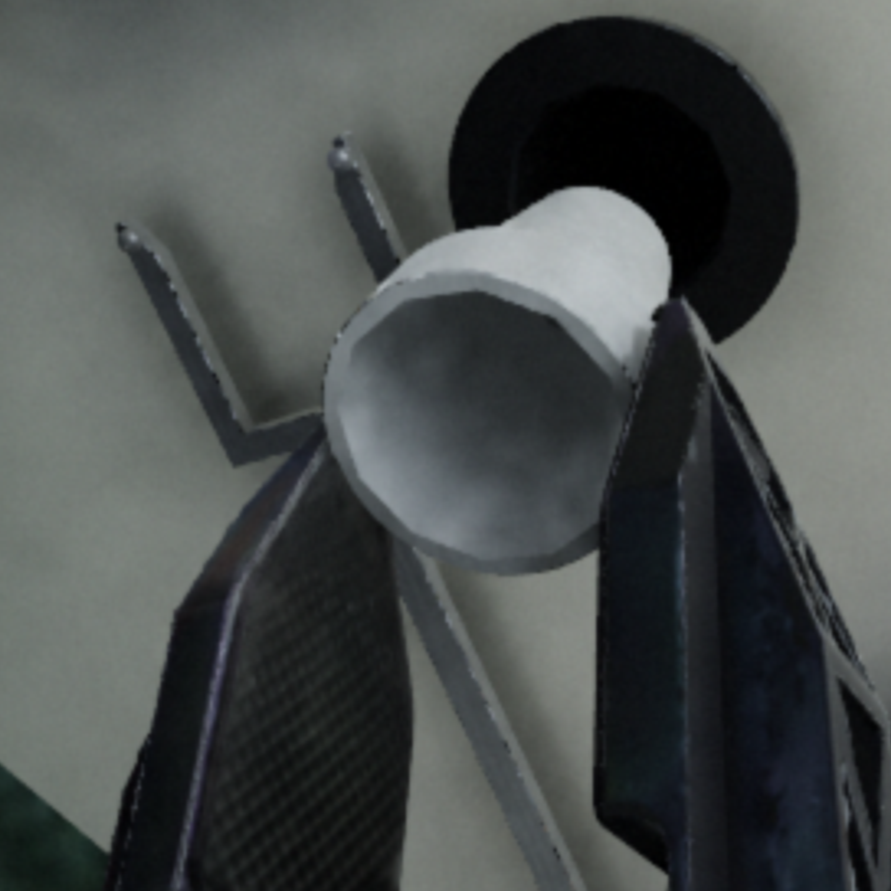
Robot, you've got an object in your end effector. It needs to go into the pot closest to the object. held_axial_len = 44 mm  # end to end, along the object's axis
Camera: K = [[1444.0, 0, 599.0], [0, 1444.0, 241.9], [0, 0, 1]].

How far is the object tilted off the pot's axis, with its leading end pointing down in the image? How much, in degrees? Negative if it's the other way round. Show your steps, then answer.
Leading end at (591, 263)
30 mm back along its center line: (521, 367)
If it were straight, that would be at (512, 354)
The difference has a component of 12.4 px down in the image
At about 8.8 px/mm, that's 12.4 / 8.8 = 1.4 mm
Its tail end leans asin(1.4 / 30) = 3° that way, so its leading end points up in the image
Final answer: -3
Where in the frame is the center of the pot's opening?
(616, 197)
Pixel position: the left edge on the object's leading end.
(512, 256)
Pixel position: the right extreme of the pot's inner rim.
(726, 206)
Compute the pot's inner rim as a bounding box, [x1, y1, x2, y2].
[512, 89, 726, 301]
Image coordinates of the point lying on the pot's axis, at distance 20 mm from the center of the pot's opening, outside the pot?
(575, 241)
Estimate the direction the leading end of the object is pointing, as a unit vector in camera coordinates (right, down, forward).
[0.24, -0.35, 0.91]
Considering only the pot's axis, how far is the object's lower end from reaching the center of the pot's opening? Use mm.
22.1 mm
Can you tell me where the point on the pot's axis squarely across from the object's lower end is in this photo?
(571, 247)
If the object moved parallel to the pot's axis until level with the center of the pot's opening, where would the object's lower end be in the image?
(635, 212)
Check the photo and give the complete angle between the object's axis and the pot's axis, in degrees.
3 degrees
